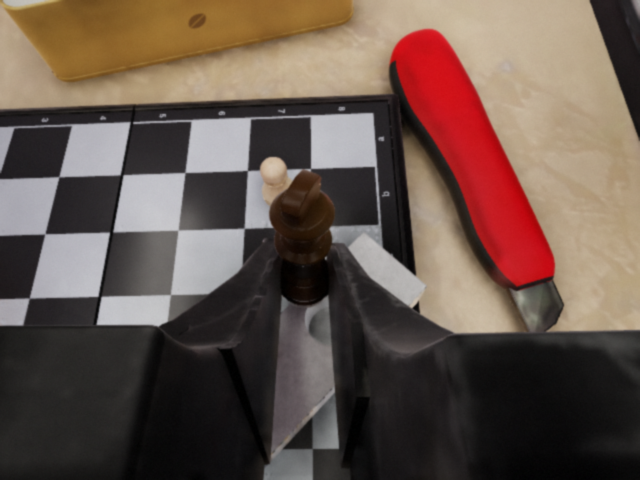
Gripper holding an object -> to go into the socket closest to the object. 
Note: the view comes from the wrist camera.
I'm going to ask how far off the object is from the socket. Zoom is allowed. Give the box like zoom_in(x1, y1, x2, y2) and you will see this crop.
zoom_in(210, 100, 490, 380)
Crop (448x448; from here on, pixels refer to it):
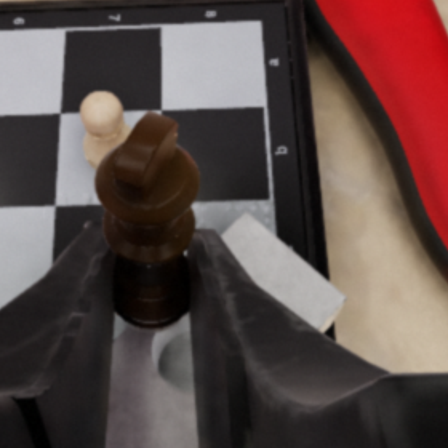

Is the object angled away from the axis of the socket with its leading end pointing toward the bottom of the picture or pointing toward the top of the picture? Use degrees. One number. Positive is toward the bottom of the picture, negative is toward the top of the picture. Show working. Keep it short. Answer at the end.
Leading end at [152, 296]
50 mm back along its center line: [146, 156]
If it were straight, that would be at [128, 200]
The difference has a component of 44.8 px toward the top of the picture
At about 5.97 px/mm, that's 44.8 / 5.97 = 7.5 mm
Its tail end leans asin(7.5 / 50) = 9° that way, so its leading end points toward the bottom of the picture
Answer: 9

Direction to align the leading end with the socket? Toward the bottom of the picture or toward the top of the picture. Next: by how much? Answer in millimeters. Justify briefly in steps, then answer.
Leading end at [152, 296], socket at [194, 349]
Gap along the axis ≈ 17.0 mm
Pushed straight in, it lands at [157, 316]
Its miss has a component of 32.8 px toward the top of the picture
Scale that way ≈ 4.22 px/mm
Offset = 32.8 / 4.22 = 7.8 mm
Answer: down, 7.8 mm

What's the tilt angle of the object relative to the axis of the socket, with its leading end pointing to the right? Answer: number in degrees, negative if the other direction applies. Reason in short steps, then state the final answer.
Leading end at [152, 296]
50 mm back along its center line: [146, 156]
If it were straight, that would be at [128, 200]
The difference has a component of 16.8 px to the right
At about 6.6 px/mm, that's 16.8 / 6.6 = 2.5 mm
Its tail end leans asin(2.5 / 50) = 3° that way, so its leading end points to the left
Answer: -3
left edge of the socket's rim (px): [151, 349]
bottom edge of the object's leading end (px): [151, 334]
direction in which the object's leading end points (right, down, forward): [-0.01, 0.51, 0.86]
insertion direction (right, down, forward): [0.04, 0.38, 0.92]
